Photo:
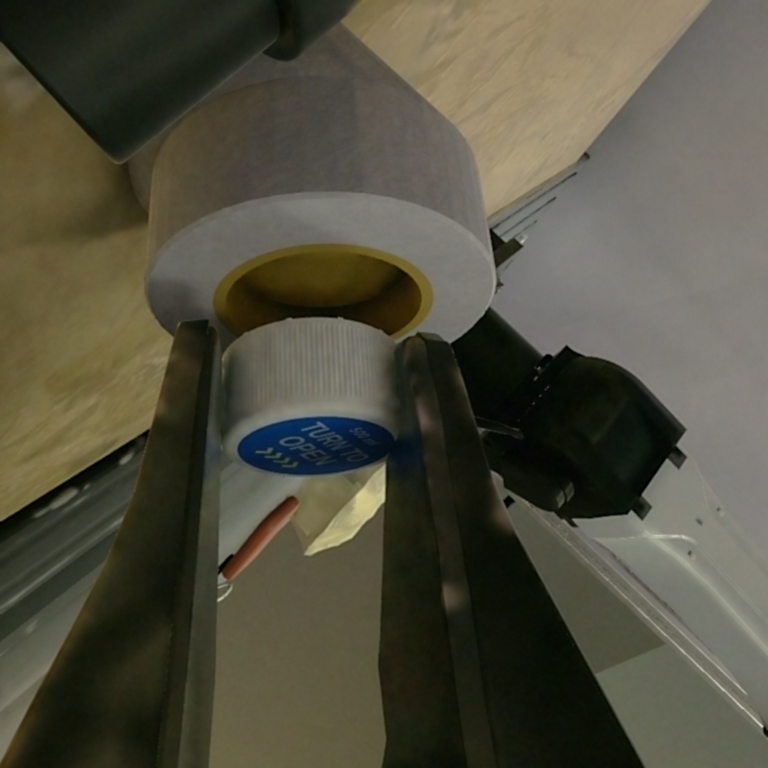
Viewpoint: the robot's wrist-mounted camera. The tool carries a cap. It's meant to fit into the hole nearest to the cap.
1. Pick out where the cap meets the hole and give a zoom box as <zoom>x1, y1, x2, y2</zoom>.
<zoom>90, 90, 480, 480</zoom>
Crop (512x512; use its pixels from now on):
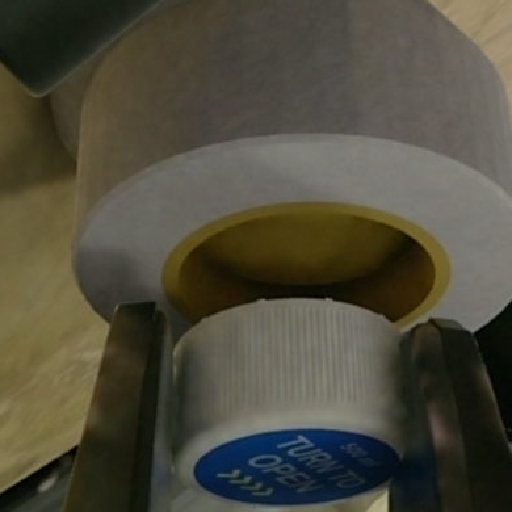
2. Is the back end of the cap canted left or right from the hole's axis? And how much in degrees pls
0°
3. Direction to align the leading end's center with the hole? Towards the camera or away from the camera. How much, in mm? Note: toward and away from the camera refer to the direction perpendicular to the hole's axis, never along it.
8.5 mm towards
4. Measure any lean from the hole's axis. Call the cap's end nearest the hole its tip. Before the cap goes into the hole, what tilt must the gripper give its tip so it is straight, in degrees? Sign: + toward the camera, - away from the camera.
+4°
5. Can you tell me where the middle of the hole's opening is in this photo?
(308, 285)
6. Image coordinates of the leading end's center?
(292, 360)
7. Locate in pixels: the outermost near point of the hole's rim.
(306, 211)
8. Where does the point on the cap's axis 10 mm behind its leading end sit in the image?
(296, 431)
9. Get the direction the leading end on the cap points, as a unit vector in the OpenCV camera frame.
[-0.09, -0.89, 0.45]
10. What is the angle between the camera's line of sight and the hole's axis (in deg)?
60
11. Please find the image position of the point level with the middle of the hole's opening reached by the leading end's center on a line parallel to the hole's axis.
(291, 318)
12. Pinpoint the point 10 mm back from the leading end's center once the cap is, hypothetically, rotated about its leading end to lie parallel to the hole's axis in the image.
(295, 433)
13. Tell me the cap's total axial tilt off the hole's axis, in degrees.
4
